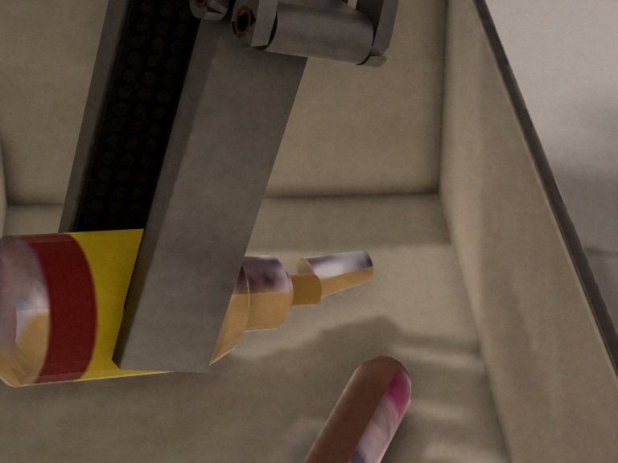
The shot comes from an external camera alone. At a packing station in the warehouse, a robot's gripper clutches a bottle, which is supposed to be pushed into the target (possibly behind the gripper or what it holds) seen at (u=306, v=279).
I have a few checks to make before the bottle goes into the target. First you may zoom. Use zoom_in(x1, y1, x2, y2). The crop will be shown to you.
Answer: zoom_in(200, 230, 360, 390)
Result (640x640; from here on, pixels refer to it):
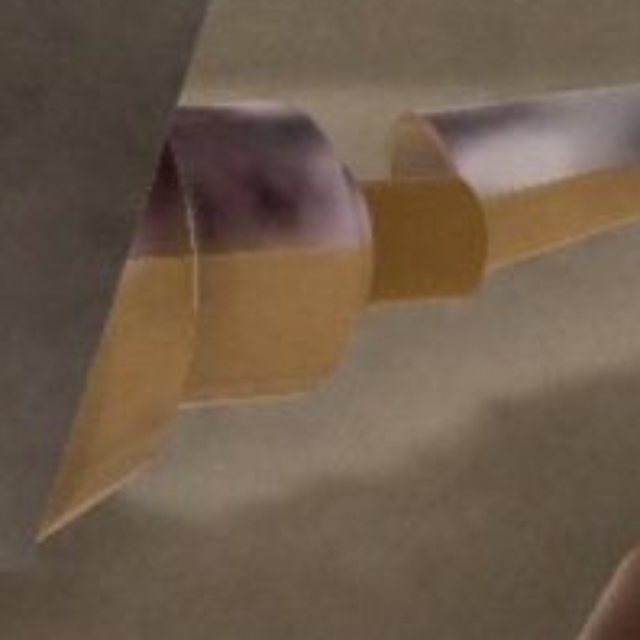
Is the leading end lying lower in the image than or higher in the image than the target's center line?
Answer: Lower
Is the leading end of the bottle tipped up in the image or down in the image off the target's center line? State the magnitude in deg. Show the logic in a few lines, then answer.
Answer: Leading end at (455, 237)
20 mm back along its center line: (159, 259)
If it were straight, that would be at (152, 309)
The difference has a component of 47.4 px up in the image
At about 17.2 px/mm, that's 47.4 / 17.2 = 2.8 mm
Its rear end leans asin(2.8 / 20) = 8° that way, so its leading end points down in the image
Final answer: Down, 8°
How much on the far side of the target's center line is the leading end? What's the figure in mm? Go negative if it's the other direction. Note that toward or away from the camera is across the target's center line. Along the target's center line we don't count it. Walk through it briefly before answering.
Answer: Leading end at (455, 237), target at (426, 199)
Gap along the axis ≈ 0.8 mm
Pushed straight in, it lands at (467, 234)
Its miss has a component of 31.5 px towards the camera
Scale that way ≈ 7.16 px/mm
Offset = 31.5 / 7.16 = 4.4 mm
Final answer: -4.4
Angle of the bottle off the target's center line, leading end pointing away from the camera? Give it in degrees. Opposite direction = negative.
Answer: 6
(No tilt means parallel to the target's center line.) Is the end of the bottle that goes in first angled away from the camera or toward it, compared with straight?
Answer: away
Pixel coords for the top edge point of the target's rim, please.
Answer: (409, 128)
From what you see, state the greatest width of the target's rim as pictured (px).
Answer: 145 px
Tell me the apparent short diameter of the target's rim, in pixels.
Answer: 61 px
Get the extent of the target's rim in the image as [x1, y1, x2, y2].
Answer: [391, 128, 460, 270]
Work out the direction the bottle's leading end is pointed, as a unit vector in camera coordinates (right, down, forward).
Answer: [0.86, -0.05, 0.51]
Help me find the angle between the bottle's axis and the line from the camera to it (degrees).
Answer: 59°
